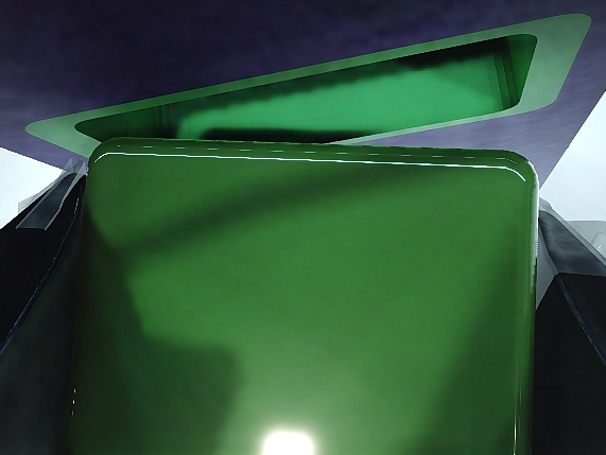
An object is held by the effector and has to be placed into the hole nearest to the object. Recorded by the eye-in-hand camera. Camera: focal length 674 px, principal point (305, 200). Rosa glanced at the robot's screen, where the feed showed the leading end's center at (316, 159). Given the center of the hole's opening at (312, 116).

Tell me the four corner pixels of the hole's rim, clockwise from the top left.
(64, 124), (540, 29), (517, 109), (164, 172)
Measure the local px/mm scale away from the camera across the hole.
2.8
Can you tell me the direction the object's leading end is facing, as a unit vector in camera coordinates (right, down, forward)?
[0.07, -0.99, 0.11]
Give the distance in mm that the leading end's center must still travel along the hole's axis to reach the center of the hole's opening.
5 mm
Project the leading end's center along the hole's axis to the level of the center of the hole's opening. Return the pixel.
(311, 117)
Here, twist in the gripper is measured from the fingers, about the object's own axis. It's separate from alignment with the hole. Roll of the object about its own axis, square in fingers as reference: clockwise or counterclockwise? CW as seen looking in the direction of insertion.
Counterclockwise
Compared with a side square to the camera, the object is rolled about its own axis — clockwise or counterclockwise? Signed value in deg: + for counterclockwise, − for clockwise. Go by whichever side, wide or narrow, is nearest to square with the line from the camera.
+9
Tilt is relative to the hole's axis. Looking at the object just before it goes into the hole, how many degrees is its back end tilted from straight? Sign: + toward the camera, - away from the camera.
-4°
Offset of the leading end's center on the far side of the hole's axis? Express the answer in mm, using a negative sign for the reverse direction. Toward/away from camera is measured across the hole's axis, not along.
0
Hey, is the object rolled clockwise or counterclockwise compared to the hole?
Clockwise
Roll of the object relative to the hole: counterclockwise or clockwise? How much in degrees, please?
4° clockwise
